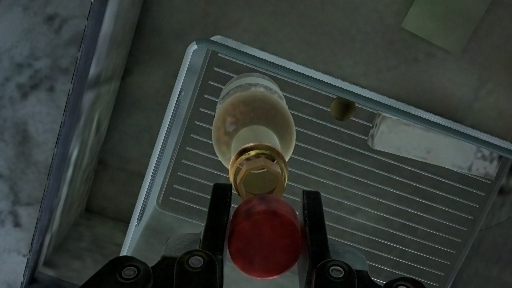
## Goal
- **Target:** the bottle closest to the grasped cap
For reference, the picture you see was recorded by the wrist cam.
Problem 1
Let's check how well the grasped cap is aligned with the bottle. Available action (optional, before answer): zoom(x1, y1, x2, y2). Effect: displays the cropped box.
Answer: zoom(200, 148, 340, 288)
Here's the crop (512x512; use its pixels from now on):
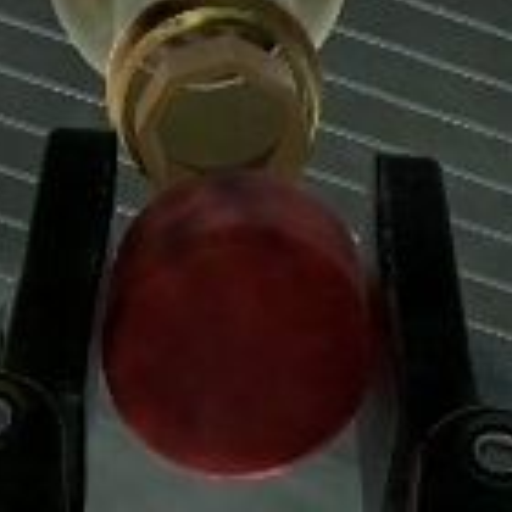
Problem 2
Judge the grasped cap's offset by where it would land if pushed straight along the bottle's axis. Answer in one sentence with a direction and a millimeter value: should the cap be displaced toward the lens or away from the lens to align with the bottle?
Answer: It should be displaced 3.4 mm toward the lens.
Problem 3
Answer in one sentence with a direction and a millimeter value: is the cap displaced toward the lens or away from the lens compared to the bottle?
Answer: It is displaced 3.4 mm away from the lens.
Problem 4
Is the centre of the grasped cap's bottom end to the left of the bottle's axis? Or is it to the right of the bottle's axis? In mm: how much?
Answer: 0.4 mm left
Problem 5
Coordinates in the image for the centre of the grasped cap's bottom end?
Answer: x=236, y=290
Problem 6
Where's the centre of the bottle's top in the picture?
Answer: x=223, y=144
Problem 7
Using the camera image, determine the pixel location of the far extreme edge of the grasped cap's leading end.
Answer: x=250, y=407
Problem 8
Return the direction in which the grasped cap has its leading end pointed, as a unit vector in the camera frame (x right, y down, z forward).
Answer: [-0.01, -0.27, 0.96]
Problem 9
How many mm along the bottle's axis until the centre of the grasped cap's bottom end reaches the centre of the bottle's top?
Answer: 31.0 mm
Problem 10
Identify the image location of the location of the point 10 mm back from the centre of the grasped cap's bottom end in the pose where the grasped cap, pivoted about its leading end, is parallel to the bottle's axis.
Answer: x=241, y=337
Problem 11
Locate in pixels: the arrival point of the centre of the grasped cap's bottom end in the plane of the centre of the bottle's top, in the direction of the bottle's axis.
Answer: x=223, y=173
